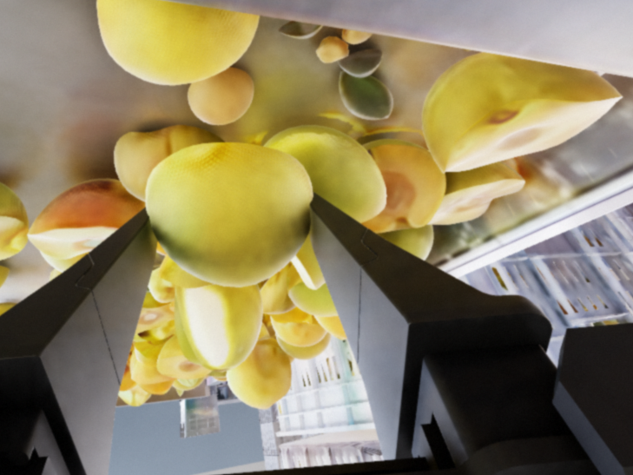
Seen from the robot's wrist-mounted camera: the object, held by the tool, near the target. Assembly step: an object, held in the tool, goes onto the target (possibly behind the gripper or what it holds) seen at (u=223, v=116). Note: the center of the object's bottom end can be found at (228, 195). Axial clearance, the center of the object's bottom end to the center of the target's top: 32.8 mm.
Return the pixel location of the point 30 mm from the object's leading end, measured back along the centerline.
(231, 270)
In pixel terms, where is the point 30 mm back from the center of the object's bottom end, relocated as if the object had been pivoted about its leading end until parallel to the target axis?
(238, 280)
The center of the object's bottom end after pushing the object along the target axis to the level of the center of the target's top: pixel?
(220, 125)
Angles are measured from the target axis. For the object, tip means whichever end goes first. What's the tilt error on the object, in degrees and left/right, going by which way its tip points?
3° right
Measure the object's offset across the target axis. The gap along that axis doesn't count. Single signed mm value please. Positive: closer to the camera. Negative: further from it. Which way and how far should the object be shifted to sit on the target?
7
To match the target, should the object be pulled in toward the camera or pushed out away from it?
Pulled in
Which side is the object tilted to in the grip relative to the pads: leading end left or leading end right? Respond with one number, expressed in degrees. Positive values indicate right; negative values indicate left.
0
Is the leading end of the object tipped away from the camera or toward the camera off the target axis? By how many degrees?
Away, 16°
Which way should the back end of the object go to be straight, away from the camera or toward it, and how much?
Away from the camera, 16 degrees.
